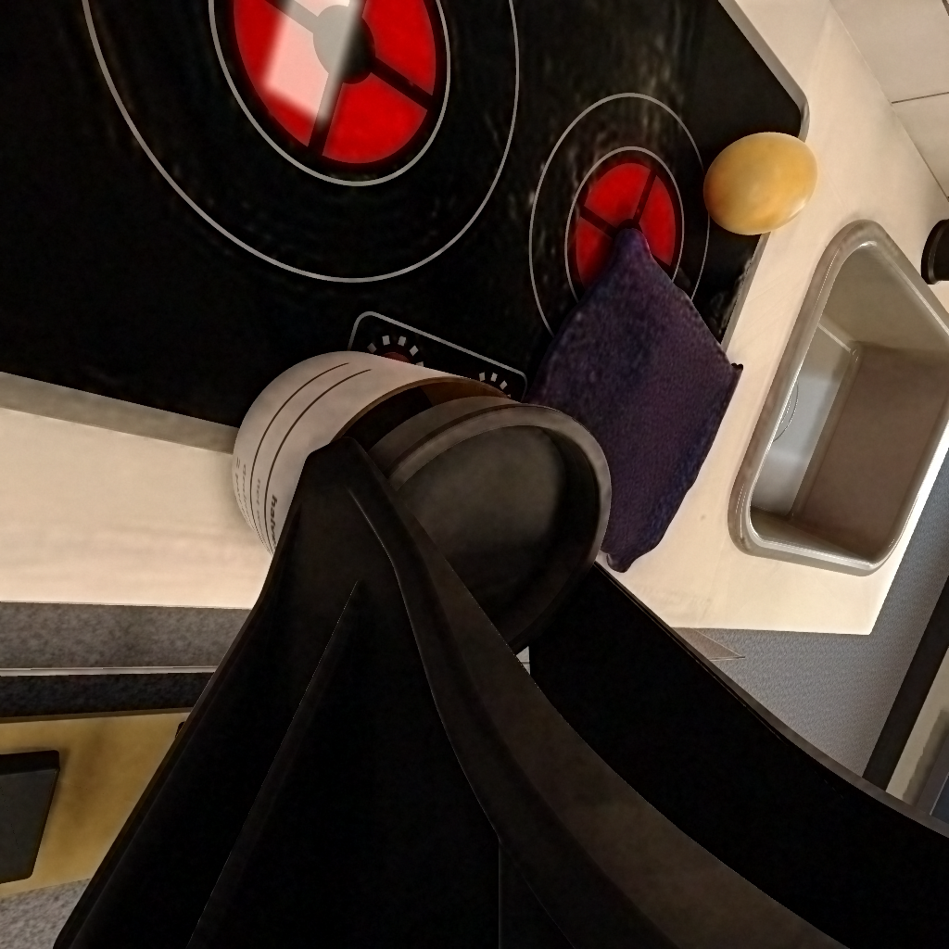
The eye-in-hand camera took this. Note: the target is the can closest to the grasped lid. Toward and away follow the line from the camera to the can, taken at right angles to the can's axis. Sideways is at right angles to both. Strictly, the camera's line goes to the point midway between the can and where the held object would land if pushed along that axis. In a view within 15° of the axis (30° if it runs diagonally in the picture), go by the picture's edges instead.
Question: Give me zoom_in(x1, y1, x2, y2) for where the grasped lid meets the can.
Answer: zoom_in(130, 290, 650, 810)
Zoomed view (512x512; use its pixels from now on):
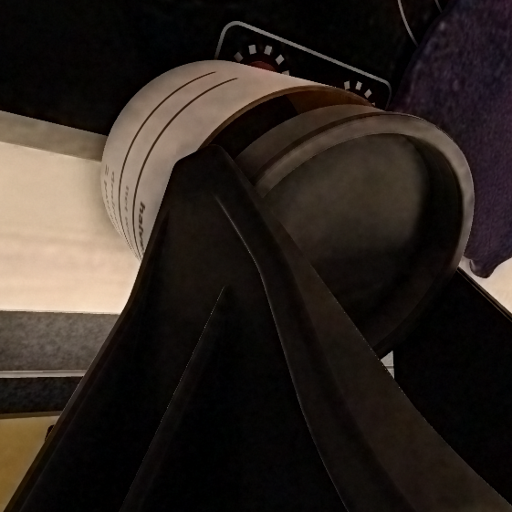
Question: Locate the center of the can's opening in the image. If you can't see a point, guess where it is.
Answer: (302, 228)
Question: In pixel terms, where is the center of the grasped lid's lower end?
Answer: (319, 236)
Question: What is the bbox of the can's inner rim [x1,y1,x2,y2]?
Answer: [167, 91, 407, 355]
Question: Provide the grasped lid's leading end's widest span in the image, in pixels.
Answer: 286
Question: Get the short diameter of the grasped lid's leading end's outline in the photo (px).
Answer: 200
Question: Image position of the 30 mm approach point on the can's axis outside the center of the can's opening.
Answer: (387, 283)
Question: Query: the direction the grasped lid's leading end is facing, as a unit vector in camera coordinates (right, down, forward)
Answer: [-0.53, -0.44, 0.72]
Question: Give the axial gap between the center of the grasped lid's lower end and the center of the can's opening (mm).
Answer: 6.4
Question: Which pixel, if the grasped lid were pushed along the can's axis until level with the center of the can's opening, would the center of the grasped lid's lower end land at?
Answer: (304, 226)
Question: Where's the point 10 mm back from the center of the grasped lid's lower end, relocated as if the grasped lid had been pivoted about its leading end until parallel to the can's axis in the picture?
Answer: (346, 253)
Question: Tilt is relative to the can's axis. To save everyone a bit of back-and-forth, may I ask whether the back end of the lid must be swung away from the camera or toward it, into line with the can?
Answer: Toward
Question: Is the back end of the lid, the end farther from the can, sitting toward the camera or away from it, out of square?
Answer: Away from it
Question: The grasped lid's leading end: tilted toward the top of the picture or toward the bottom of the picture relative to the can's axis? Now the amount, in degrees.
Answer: 9 deg up
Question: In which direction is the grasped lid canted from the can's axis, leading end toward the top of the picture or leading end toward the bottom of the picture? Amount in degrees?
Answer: 9 deg up
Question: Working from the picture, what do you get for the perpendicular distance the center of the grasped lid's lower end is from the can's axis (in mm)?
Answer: 0.6
